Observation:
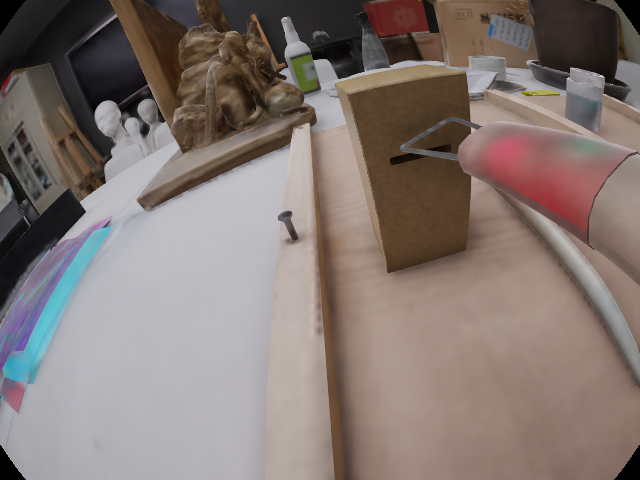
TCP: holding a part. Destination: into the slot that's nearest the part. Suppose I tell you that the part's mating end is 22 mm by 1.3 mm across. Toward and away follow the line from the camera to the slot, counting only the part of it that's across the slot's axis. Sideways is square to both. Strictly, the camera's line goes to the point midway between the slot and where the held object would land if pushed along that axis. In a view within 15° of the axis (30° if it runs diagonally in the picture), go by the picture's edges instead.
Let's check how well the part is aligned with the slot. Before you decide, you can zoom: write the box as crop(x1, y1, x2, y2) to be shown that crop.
crop(330, 40, 550, 260)
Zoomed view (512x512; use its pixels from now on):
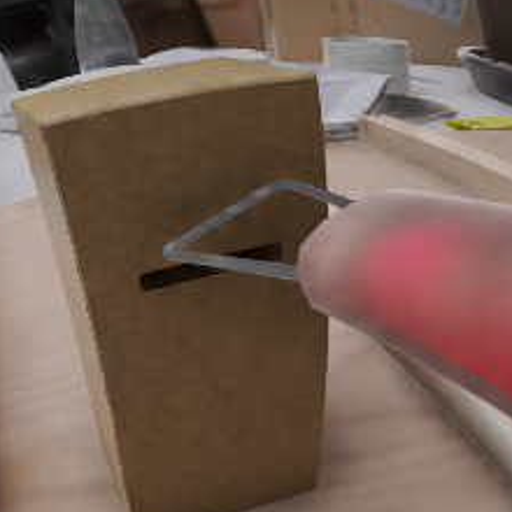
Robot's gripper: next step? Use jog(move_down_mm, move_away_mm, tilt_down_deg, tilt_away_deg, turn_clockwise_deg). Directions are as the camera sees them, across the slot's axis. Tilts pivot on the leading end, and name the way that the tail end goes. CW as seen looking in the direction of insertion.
jog(6.5, 5.8, 9, 10, 17)
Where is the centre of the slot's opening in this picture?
(213, 265)
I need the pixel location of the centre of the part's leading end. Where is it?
(221, 215)
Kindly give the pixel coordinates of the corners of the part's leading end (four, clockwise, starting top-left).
(160, 248), (275, 179), (279, 186), (164, 255)
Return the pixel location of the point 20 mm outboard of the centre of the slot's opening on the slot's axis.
(274, 327)
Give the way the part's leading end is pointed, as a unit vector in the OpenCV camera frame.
[0.01, -0.45, 0.89]
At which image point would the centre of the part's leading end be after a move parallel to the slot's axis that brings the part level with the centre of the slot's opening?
(214, 210)
